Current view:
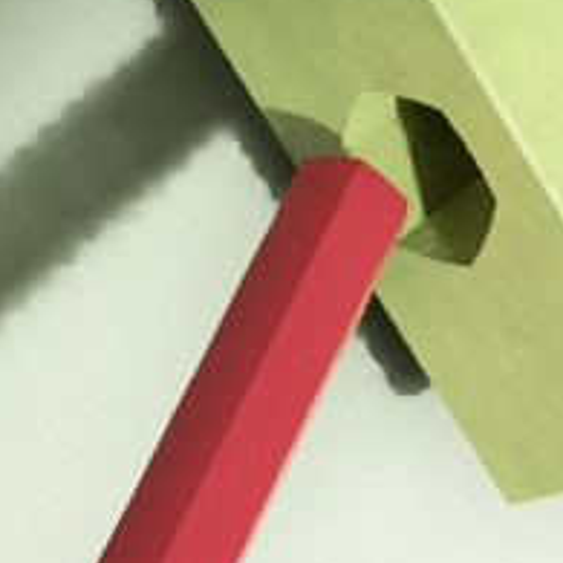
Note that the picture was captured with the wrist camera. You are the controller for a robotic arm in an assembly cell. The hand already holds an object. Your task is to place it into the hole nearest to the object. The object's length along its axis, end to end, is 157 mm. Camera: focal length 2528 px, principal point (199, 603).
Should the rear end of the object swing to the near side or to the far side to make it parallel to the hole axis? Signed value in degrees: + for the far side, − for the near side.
7.9
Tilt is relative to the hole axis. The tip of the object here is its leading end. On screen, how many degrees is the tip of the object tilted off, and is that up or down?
21.0°, up
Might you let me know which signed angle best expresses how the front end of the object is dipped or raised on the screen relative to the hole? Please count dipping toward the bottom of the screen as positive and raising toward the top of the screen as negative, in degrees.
-21.0°
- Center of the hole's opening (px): (416, 179)
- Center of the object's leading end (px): (350, 200)
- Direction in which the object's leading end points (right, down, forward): [0.38, -0.79, 0.49]
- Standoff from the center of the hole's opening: 3.1 mm
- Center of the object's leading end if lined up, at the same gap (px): (384, 203)
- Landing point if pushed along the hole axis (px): (381, 176)
